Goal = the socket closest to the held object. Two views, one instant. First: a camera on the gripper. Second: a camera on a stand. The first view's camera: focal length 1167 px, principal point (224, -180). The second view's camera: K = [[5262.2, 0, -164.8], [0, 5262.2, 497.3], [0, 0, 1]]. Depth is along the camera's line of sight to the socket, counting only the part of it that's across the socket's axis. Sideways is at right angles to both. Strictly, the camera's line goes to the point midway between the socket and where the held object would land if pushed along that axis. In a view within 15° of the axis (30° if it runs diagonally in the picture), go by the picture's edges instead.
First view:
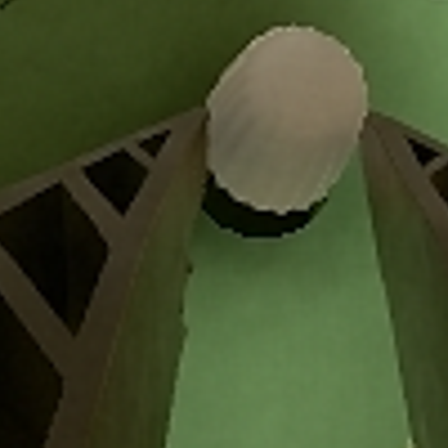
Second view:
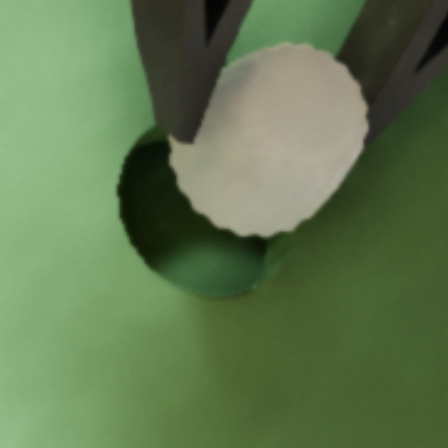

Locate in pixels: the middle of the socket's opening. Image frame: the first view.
(257, 157)

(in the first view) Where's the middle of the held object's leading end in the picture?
(272, 138)

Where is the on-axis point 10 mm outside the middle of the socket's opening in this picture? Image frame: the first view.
(279, 121)

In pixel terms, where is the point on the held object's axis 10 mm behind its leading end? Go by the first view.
(297, 96)

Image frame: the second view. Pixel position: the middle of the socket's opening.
(209, 203)

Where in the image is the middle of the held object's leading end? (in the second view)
(250, 154)

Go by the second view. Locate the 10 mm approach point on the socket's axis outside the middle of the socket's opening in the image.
(247, 169)

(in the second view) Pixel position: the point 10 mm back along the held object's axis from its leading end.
(290, 120)

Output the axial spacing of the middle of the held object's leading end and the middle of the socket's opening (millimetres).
9.5

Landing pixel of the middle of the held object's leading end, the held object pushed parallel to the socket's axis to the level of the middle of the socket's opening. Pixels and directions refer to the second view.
(213, 186)

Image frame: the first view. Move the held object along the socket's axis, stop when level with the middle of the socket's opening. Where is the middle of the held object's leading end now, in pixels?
(252, 171)

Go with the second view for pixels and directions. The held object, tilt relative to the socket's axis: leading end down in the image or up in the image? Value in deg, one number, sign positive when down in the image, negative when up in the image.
-1

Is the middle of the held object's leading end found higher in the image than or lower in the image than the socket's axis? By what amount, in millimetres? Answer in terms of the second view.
1.7 mm higher

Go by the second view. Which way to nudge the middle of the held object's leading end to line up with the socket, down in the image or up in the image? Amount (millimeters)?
1.7 mm down
